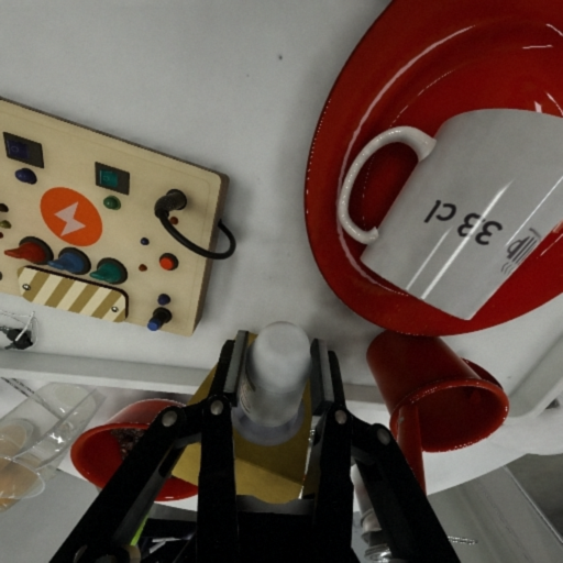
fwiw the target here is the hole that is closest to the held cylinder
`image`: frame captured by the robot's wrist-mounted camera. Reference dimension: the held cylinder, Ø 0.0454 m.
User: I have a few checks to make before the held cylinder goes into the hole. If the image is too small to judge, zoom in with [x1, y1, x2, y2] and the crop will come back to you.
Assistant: [160, 270, 360, 470]
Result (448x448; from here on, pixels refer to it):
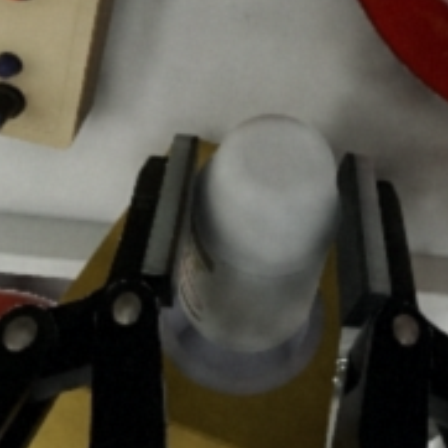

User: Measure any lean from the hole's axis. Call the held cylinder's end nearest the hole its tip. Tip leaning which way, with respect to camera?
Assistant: Away from the camera.

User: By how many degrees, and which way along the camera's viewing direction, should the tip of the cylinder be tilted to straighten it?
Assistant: 17° toward the camera

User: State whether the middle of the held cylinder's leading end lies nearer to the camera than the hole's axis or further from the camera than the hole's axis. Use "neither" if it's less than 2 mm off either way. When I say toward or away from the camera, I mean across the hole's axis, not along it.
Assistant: further

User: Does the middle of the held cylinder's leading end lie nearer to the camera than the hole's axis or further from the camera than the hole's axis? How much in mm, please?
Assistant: 3.6 mm further
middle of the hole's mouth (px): (240, 301)
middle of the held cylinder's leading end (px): (247, 273)
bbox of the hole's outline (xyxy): [168, 243, 309, 376]
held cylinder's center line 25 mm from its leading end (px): (256, 239)
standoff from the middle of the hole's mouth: 9.1 mm
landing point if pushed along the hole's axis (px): (244, 292)
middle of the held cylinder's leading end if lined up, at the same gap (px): (243, 282)
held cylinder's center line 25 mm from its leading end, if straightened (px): (257, 217)
